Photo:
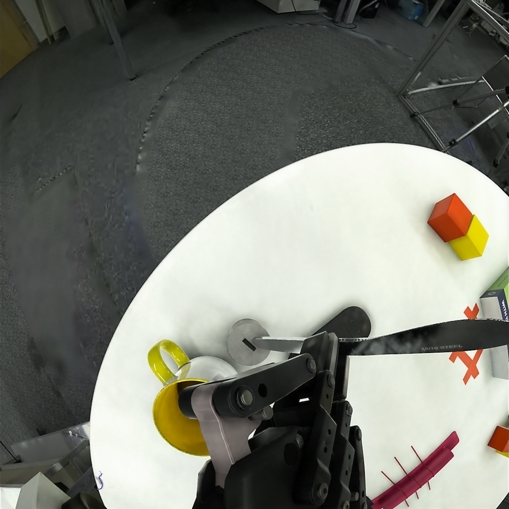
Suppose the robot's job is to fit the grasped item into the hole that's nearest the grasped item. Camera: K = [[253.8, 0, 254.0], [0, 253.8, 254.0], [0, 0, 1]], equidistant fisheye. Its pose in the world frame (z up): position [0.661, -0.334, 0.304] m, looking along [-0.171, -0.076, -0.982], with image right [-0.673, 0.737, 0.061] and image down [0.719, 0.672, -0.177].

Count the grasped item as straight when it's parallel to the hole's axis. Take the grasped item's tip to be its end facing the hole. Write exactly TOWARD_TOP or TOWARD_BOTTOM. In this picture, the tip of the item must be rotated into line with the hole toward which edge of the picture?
TOWARD_TOP
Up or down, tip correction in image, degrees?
Up 6°
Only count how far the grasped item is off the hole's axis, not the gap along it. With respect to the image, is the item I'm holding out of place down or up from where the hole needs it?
up
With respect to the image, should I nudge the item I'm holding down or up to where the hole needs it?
down
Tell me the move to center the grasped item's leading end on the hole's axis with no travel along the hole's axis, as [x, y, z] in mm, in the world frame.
[5.3, -1.6, 0.0]
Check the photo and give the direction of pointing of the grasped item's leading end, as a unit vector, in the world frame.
[0.40, -0.29, -0.87]
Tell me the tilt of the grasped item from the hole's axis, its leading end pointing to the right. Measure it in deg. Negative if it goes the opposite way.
-29
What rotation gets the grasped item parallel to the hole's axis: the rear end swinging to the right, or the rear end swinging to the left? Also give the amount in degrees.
29 degrees left
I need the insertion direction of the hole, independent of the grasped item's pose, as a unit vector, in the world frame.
[0.00, 0.00, -1.00]
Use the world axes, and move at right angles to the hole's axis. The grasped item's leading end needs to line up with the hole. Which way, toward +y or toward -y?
-y
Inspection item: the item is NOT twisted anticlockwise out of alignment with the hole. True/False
True
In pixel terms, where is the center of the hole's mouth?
(249, 344)
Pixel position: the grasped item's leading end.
(254, 342)
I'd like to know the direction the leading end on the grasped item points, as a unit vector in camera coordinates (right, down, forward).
[-0.54, 0.24, 0.81]
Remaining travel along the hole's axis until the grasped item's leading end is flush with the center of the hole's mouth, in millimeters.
Unclear when looking along the axis: probably 0 to 16 mm. A side view would settle it.
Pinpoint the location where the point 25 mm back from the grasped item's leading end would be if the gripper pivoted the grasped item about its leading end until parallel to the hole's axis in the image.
(256, 347)
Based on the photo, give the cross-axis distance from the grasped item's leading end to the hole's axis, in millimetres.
6
